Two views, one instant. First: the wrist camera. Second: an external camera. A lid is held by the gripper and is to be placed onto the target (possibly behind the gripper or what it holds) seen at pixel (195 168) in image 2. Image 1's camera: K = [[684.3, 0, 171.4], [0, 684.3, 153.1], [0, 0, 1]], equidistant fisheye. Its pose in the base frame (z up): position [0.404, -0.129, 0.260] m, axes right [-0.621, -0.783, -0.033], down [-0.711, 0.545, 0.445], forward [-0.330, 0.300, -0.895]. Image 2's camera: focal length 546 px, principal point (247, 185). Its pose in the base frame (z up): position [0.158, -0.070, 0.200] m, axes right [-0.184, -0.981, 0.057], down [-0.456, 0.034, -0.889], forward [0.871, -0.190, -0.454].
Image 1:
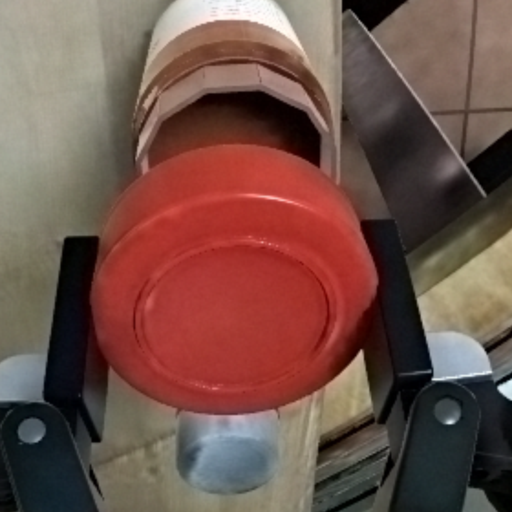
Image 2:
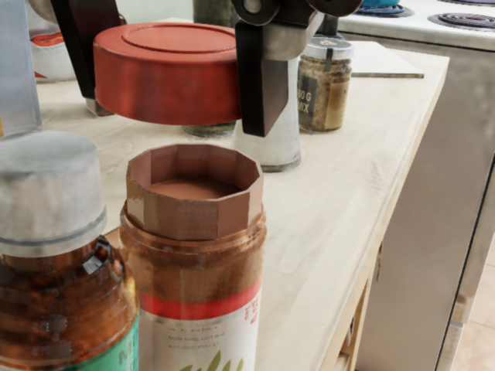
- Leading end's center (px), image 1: (230, 263)
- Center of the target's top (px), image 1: (238, 179)
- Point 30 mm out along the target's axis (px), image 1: (245, 250)
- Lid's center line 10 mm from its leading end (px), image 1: (233, 293)
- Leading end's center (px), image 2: (182, 95)
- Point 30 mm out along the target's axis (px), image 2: (197, 87)
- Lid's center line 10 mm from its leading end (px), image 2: (182, 65)
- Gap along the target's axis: 28.0 mm
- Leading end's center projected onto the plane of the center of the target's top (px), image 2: (182, 171)
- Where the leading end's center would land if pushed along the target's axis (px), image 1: (225, 196)
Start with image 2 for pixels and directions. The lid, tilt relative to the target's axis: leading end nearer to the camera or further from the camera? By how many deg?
1 deg further
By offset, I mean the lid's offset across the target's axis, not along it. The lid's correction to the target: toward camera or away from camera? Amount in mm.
Away from camera, 2.5 mm.
